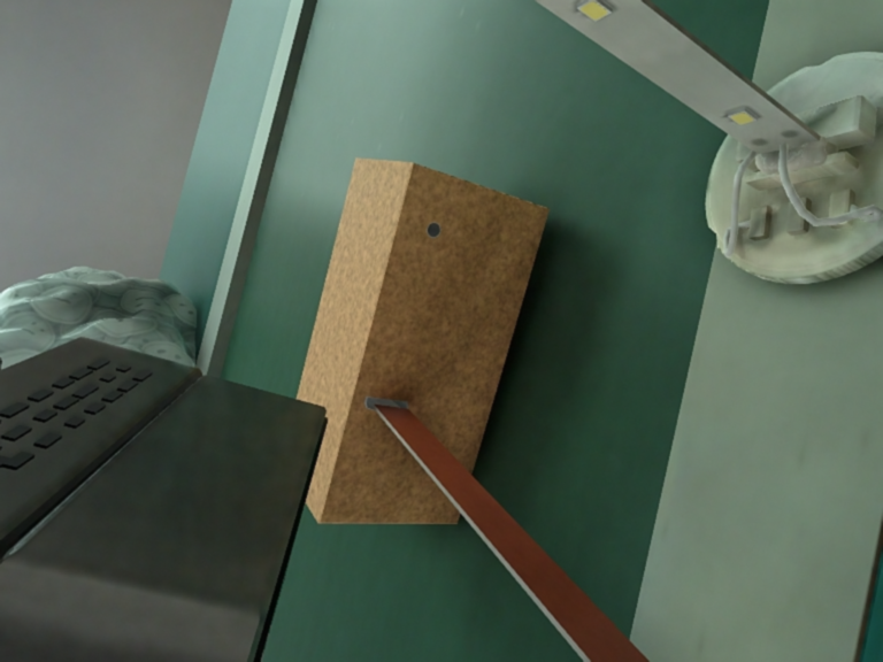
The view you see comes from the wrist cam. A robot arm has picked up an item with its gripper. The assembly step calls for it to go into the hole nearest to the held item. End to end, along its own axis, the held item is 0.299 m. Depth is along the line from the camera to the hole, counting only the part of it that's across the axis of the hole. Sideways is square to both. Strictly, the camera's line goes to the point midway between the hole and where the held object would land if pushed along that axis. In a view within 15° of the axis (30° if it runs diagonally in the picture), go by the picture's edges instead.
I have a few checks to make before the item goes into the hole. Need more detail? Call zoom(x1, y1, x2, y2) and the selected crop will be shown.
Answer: zoom(350, 350, 480, 480)
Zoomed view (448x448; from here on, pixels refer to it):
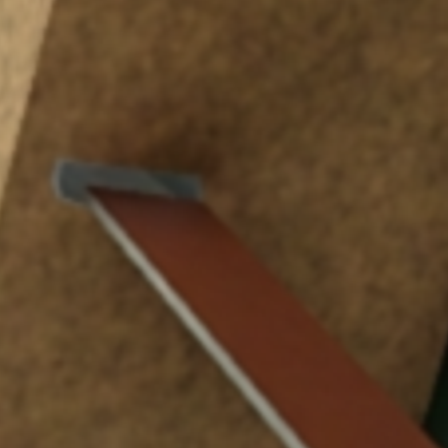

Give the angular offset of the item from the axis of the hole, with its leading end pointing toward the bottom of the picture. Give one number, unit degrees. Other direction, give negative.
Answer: -4

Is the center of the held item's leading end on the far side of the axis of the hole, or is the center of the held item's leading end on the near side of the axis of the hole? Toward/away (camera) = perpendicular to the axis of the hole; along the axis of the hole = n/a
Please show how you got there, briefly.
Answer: Leading end at (141, 197), hole at (127, 191)
Gap along the axis ≈ 1.0 mm
Pushed straight in, it lands at (135, 192)
Its miss has a component of 7.0 px to the far side
Scale that way ≈ 11.14 px/mm
Offset = 7.0 / 11.14 = 0.6 mm
=> far side
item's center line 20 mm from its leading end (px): (242, 314)
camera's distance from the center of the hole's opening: 17.1 cm
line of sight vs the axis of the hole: 32°
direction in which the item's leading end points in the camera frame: [-0.41, -0.29, 0.86]
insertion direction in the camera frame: [-0.47, -0.25, 0.85]
